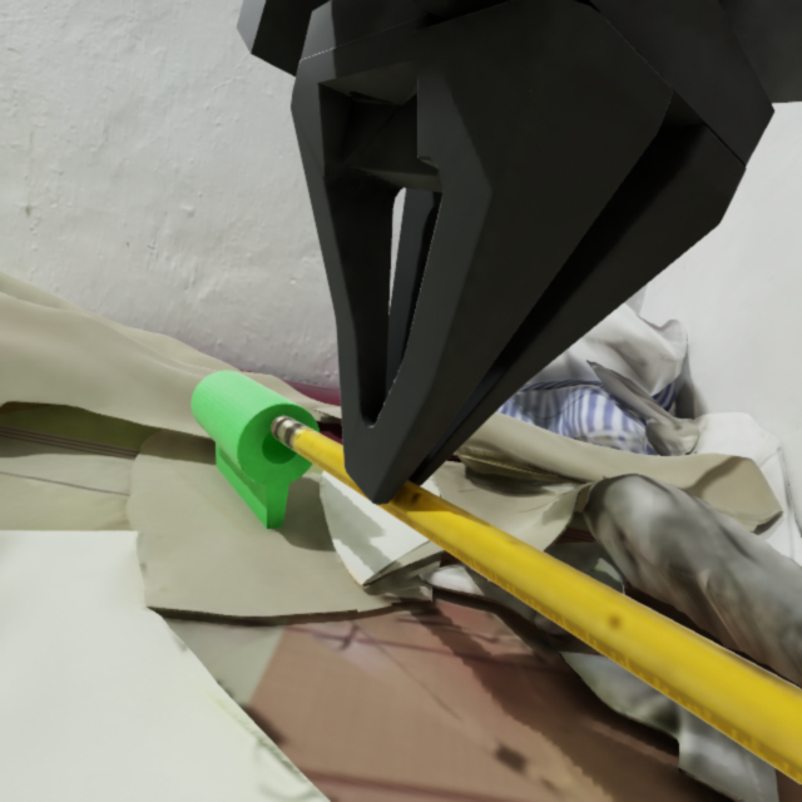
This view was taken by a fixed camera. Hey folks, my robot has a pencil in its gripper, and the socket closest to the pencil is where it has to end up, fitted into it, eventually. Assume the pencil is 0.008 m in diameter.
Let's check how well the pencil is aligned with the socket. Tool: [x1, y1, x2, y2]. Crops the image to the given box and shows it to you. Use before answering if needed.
[220, 370, 350, 500]
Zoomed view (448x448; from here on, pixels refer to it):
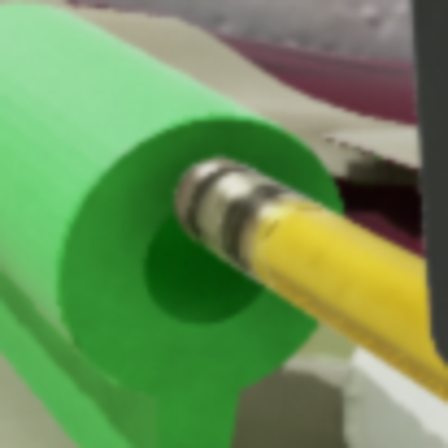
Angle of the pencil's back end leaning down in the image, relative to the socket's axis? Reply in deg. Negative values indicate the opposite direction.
-2
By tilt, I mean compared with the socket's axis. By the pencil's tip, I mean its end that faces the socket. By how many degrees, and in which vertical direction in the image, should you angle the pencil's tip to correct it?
2° up
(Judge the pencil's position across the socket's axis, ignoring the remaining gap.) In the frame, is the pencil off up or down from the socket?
up
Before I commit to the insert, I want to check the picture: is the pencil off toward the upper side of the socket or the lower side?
It's off toward the upper side in the picture.
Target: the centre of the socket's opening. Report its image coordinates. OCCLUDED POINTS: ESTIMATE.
x=211, y=261
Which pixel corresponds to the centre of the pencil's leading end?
x=212, y=198
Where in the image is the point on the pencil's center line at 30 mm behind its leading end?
x=366, y=288
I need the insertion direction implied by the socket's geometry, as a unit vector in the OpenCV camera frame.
[-0.57, -0.21, 0.79]
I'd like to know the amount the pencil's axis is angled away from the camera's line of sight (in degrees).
26°
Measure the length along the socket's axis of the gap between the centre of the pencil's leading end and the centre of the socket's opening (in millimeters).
2.7 mm
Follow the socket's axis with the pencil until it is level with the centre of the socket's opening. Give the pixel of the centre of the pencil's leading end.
x=201, y=190
